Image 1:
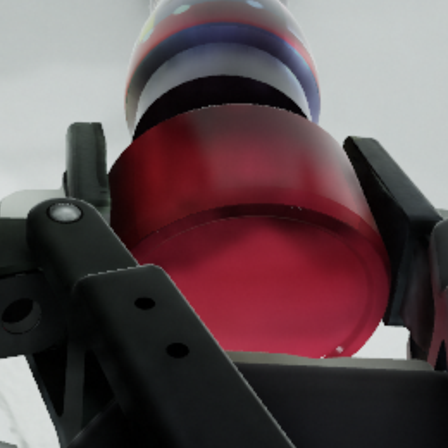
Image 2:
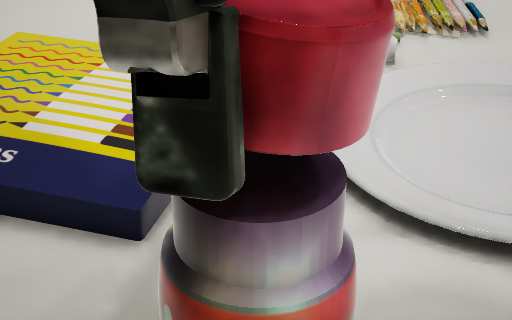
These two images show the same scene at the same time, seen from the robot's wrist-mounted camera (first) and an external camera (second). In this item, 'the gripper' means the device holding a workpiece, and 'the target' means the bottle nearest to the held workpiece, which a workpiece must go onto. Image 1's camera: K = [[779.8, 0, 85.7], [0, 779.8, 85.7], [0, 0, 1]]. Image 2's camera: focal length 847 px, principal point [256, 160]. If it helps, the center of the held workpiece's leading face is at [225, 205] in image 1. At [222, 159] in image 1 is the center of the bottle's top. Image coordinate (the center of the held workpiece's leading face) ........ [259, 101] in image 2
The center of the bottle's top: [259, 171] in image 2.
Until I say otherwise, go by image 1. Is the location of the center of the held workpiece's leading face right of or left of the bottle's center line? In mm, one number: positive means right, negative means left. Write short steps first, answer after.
Leading end at [225, 205], bottle at [222, 159]
Gap along the axis ≈ 18.5 mm
Pushed straight on, it lands at [223, 159]
Its miss has a component of 0.2 px right
Scale that way ≈ 4.49 px/mm
Offset = 0.2 / 4.49 = 0.0 mm
So: 0.0
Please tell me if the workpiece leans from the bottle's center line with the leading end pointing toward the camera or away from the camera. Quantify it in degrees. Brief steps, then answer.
If it were straight, the workpiece would be seen about 34° from end-on
It's seen about 42° from end-on
Its back end leans 42 - 34 = 8° away from the camera, so its leading end points toward the camera
So: toward, 8°
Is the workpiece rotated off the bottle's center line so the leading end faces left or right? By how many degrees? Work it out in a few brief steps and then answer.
Leading end at [225, 205]
20 mm back along its center line: [237, 278]
If it were straight, that would be at [229, 268]
The difference has a component of 8.0 px right
At about 5.57 px/mm, that's 8.0 / 5.57 = 1.4 mm
Its back end leans asin(1.4 / 20) = 4° that way, so its leading end points left
So: left, 4°
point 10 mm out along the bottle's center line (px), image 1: [224, 183]
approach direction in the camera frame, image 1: [0.13, -0.43, 0.89]
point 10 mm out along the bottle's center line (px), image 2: [259, 134]
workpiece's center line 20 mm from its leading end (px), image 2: [273, 16]
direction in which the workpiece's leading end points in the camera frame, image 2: [-0.15, 0.88, 0.46]
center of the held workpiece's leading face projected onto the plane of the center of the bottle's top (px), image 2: [258, 171]
